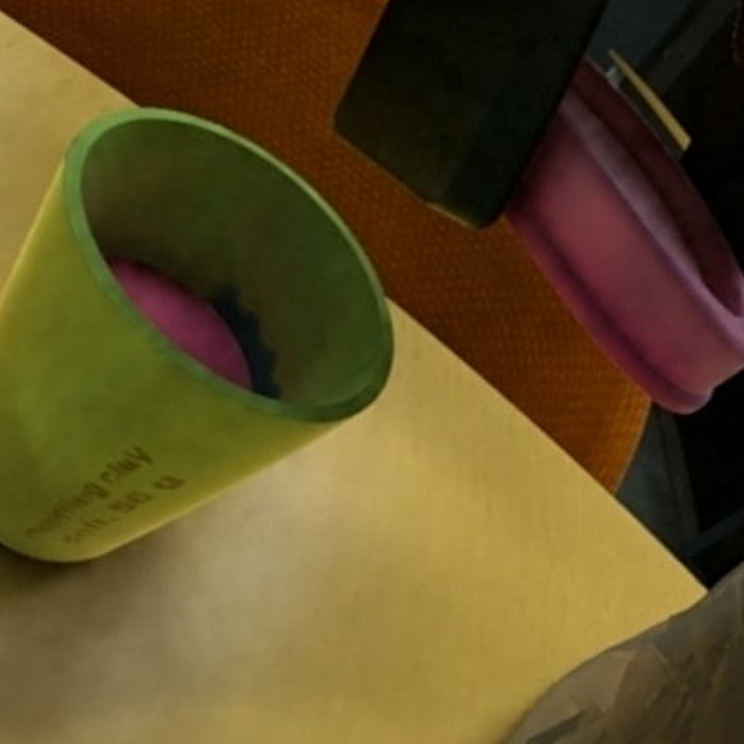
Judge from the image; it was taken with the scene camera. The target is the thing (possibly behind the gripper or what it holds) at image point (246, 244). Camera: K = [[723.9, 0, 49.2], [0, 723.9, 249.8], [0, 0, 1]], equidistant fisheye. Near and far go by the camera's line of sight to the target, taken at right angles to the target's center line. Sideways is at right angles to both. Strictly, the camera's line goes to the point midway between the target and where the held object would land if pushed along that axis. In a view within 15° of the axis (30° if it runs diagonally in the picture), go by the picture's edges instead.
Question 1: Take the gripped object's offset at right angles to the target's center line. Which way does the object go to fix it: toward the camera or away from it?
Toward the camera, 16.2 mm.
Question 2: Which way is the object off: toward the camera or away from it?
Away from the camera, 16.2 mm.
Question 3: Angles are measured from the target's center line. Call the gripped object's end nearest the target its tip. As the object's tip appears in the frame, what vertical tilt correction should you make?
Tip tilted down
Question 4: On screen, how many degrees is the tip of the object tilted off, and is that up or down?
3°, up
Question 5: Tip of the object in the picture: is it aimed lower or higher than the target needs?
higher
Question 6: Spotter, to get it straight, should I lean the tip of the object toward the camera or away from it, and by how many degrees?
Toward the camera, 4°
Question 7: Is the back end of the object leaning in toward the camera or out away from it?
toward
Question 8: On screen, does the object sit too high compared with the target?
No
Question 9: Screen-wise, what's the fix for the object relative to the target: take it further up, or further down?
Take it further up on the screen.
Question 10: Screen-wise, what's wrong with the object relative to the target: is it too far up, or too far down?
It's too far down on the screen.
